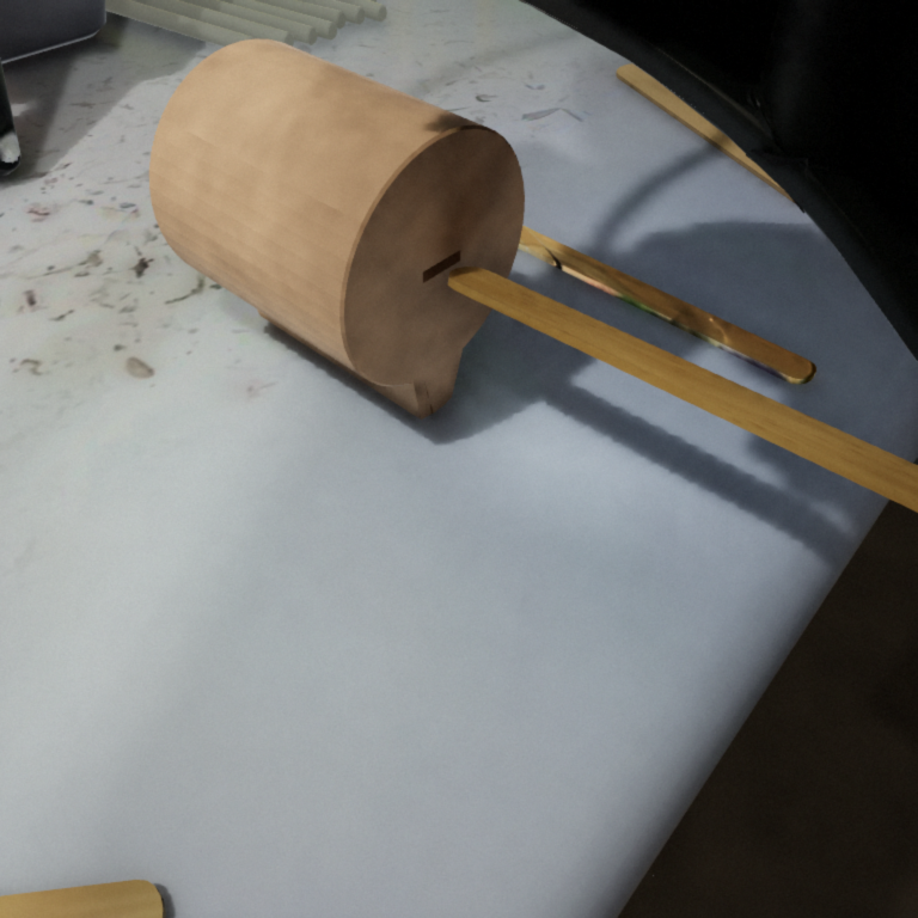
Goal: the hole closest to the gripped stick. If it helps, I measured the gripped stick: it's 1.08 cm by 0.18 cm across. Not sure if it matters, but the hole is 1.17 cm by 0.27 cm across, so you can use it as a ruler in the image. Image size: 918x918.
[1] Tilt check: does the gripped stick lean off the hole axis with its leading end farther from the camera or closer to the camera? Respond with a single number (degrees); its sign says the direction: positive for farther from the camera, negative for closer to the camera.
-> 0

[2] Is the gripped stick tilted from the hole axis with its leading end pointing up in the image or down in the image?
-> down

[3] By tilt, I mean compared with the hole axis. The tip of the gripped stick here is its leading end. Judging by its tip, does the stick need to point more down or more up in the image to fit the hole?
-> up

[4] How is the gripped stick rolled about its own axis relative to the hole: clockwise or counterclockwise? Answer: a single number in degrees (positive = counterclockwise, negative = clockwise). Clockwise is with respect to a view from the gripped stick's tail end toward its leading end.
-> -13
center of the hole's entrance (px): (442, 266)
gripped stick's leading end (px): (455, 272)
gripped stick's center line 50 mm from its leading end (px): (669, 372)
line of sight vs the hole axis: 57°
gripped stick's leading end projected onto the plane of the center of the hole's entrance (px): (443, 266)
